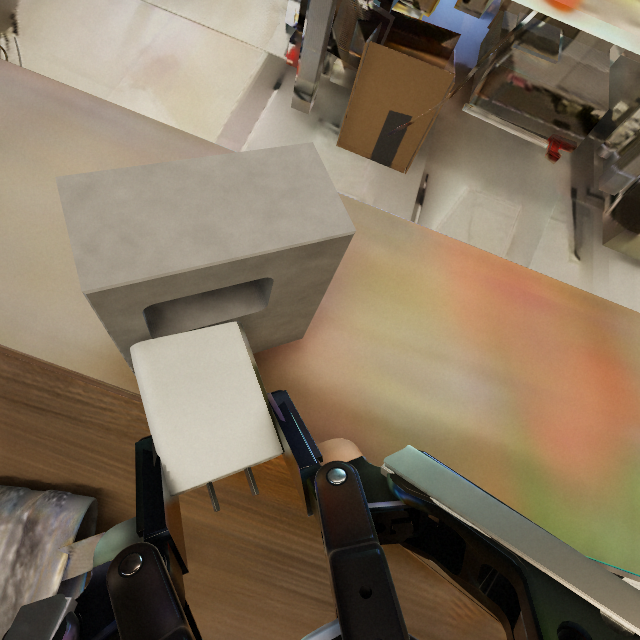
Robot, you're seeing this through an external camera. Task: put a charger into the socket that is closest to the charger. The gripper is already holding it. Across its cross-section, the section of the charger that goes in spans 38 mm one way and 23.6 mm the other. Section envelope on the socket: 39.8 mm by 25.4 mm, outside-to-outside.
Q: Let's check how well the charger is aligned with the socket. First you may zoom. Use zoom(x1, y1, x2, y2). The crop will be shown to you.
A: zoom(10, 290, 360, 640)
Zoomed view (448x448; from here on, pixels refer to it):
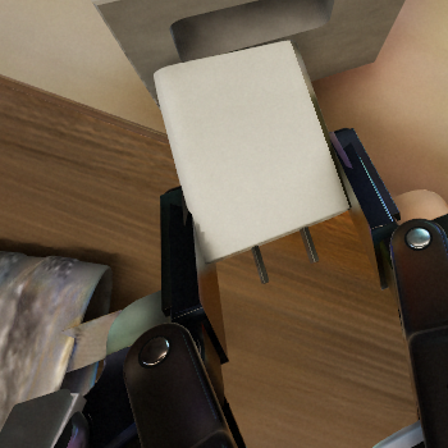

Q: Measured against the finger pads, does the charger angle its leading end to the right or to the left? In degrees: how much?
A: 1° left

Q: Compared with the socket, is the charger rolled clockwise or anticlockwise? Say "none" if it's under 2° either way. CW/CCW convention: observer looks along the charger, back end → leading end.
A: Clockwise

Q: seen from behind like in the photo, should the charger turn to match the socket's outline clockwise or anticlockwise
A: anticlockwise

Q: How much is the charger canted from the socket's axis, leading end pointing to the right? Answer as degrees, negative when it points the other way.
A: 0

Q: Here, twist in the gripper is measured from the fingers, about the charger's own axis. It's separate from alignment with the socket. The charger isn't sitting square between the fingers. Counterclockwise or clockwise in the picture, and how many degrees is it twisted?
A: Clockwise, 9°

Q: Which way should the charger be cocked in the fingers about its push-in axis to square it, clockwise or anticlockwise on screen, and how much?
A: anticlockwise, 9°

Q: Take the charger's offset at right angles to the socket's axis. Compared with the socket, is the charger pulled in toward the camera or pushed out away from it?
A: Pushed out

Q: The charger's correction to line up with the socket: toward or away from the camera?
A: Toward

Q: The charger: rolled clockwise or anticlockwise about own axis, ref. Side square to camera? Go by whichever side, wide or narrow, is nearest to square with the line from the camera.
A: Clockwise

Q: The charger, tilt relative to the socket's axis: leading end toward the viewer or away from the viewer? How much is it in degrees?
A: 1° toward

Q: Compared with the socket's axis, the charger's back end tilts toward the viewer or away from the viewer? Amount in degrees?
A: 1° away
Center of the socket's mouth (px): [258, 23]
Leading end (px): [227, 66]
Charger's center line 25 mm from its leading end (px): [252, 151]
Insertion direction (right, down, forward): [-0.37, -0.88, 0.30]
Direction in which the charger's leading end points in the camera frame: [-0.36, -0.89, 0.28]
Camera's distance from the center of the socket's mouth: 13.8 cm

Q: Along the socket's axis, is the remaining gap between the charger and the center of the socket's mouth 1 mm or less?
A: Yes
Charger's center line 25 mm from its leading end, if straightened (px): [253, 151]
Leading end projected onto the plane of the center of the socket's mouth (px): [226, 65]
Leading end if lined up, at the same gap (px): [258, 24]
